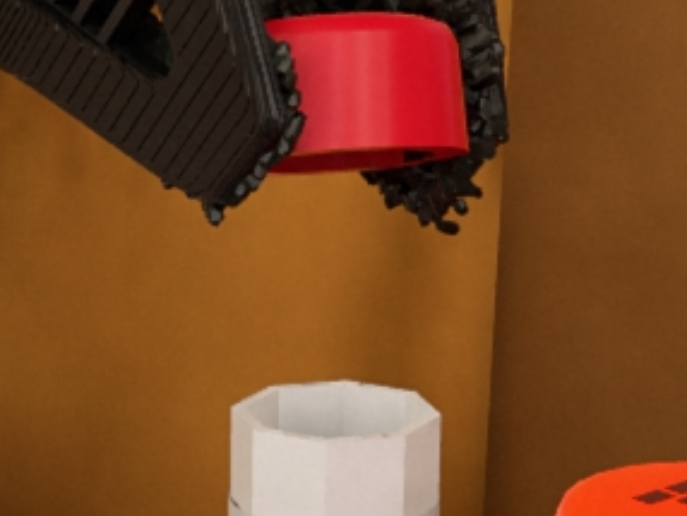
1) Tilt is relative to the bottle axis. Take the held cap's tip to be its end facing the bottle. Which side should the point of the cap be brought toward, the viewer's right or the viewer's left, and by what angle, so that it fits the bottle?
The viewer's left, 6°
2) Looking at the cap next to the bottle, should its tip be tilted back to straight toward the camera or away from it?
Its tip should be tilted back away from the camera.
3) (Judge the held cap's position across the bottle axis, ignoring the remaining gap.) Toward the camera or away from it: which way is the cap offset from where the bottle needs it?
Toward
